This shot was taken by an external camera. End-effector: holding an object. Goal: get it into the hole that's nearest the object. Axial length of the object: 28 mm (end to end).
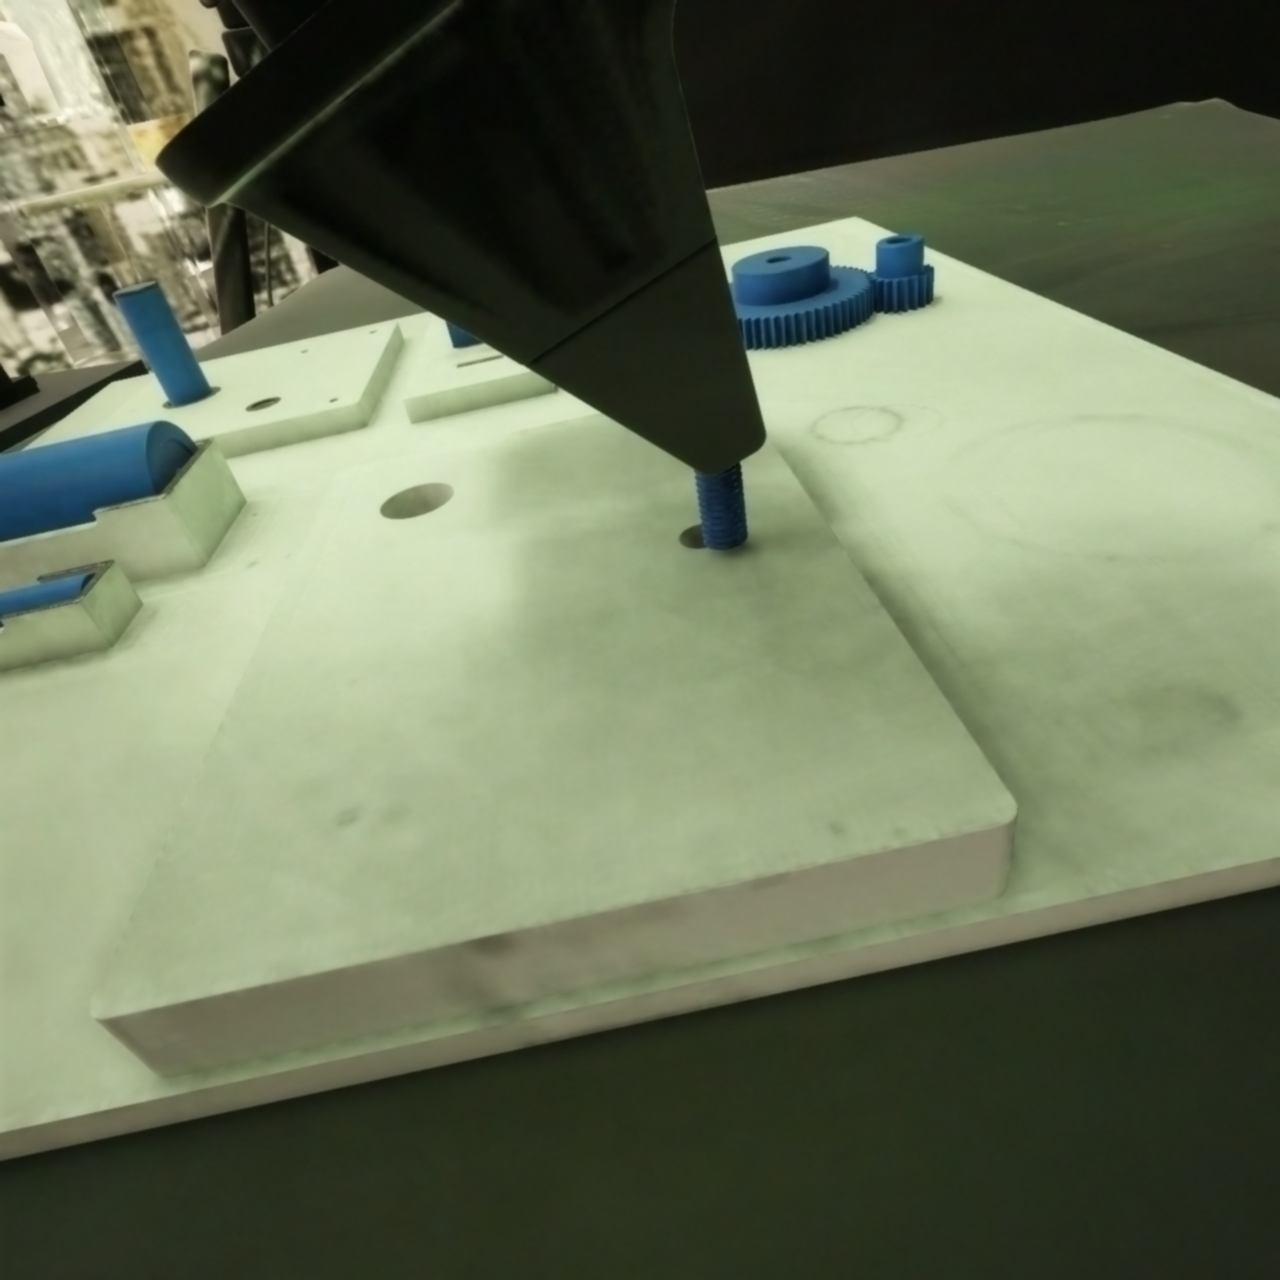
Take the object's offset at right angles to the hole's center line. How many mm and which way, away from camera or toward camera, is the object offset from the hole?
5.2 mm toward the camera.

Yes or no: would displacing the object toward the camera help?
No

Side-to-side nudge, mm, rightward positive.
-3.8 mm

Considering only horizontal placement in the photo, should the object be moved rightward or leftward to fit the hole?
It should be moved leftward.

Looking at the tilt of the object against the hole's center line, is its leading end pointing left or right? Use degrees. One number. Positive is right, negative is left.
-0.9
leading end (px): (725, 538)
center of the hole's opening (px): (703, 535)
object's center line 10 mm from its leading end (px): (719, 487)
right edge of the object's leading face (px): (748, 535)
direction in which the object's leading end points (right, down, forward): [0.16, 0.80, 0.58]
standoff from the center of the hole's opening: 1.5 mm
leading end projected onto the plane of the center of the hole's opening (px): (726, 546)
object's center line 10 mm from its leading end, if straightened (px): (718, 488)
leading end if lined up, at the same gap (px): (702, 528)
